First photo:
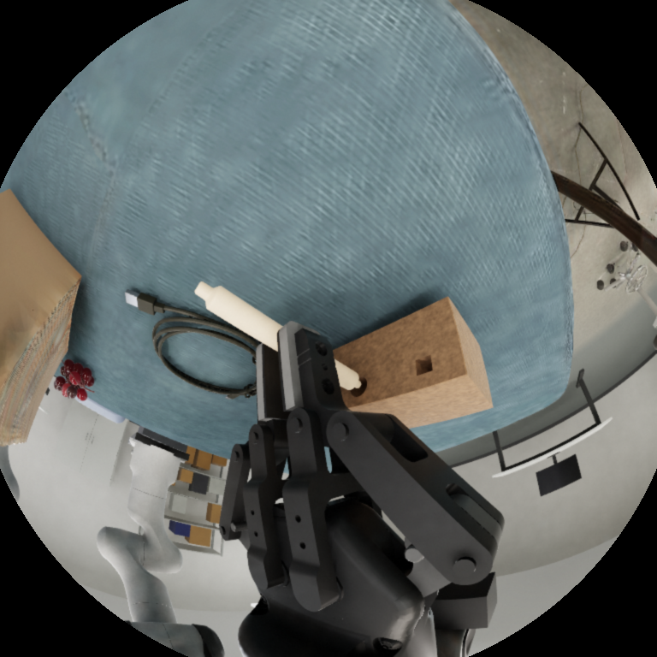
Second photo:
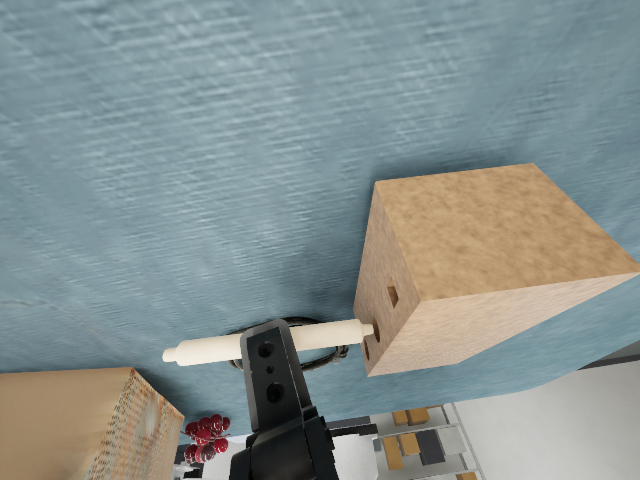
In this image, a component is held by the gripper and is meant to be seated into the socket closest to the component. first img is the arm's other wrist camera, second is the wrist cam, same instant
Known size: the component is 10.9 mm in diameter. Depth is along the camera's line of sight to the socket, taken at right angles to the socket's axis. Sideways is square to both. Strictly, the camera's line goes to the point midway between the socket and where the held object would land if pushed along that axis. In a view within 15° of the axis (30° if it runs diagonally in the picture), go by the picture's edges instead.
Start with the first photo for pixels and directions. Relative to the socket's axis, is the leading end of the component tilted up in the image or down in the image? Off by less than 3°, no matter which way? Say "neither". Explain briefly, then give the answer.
Leading end at (358, 385)
50 mm back along its center line: (290, 345)
If it were straight, that would be at (289, 346)
The difference has a component of 1.5 px up in the image
At about 2.16 px/mm, that's 1.5 / 2.16 = 0.7 mm
Its rear end leans asin(0.7 / 50) = 1° that way, so its leading end points down in the image
=> neither
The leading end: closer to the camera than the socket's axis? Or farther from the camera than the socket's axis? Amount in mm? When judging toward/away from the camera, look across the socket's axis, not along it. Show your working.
The first photo: leading end at (358, 385), socket at (358, 386)
The second photo: leading end at (372, 328), socket at (376, 329)
Let g be the gap along the axis, d the offset away from the first photo's camera, and s the offset downward in the first photo
s ≈ -0.9 mm
In the first photo it looks 0.3 mm out along the axis: 0.72 g + 0.69 d = 0.3
In the second photo it looks 1.4 mm out along the axis: 0.98 g + 0.19 d + 0.07 s = 1.4
Solving: g = 1.8 mm, d = -1.4 mm
=> Closer, 1.4 mm
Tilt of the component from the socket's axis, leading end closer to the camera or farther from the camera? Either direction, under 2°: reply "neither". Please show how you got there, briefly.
If it were straight, the component would be seen about 46° from end-on
It's seen about 46° from end-on
Its rear end leans 46 - 46 = 0°
=> neither
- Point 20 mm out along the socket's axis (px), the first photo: (334, 373)
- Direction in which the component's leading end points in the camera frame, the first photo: [0.70, 0.50, 0.51]
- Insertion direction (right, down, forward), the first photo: [0.71, 0.49, 0.51]
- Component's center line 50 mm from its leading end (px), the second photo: (270, 341)
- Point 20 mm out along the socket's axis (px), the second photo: (335, 334)
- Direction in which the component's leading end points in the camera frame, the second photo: [0.99, -0.11, 0.04]
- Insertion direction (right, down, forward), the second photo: [0.99, -0.12, 0.04]
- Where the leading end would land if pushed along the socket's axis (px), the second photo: (376, 328)
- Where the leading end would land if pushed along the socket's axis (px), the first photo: (360, 386)
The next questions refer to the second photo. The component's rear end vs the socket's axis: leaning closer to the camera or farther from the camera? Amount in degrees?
Closer, 1°
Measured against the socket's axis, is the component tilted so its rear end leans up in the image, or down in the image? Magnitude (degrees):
Up, 1°
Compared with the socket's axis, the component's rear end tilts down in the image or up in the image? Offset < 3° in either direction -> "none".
none
